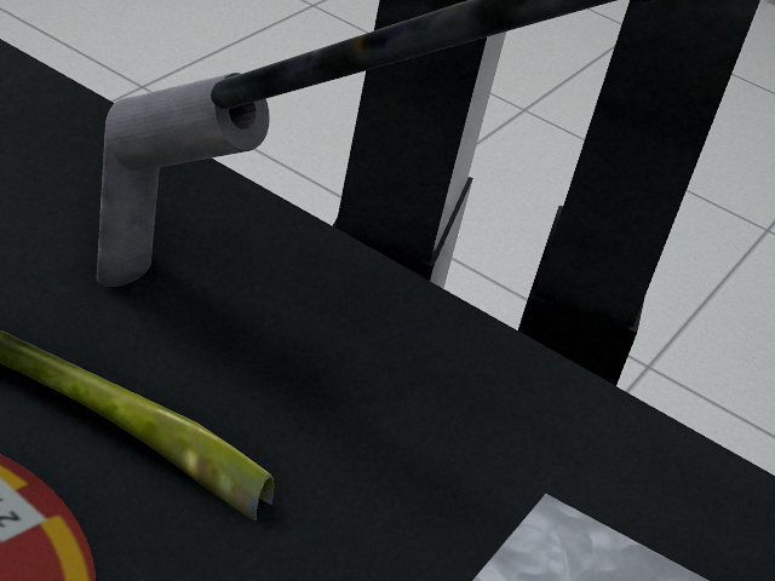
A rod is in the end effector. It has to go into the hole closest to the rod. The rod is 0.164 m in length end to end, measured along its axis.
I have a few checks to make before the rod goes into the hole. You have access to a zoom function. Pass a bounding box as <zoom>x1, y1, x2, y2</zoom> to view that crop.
<zoom>110, 20, 280, 190</zoom>
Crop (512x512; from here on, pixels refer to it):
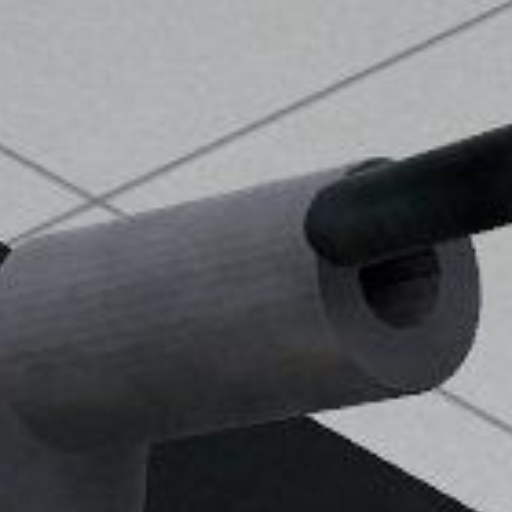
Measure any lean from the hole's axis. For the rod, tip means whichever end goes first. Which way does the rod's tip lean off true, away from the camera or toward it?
Away
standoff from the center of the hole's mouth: 1.9 mm
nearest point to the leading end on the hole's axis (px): (418, 271)
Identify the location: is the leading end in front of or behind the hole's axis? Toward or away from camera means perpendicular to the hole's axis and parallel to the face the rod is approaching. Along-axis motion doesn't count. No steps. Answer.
in front
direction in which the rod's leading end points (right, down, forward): [-0.71, 0.08, 0.70]
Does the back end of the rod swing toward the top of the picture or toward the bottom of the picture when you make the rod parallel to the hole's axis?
down
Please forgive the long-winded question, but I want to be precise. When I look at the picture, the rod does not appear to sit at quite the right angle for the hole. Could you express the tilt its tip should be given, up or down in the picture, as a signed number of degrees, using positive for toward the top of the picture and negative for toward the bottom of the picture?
+2.7°
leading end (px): (333, 228)
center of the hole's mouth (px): (400, 275)
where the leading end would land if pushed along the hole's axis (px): (315, 232)
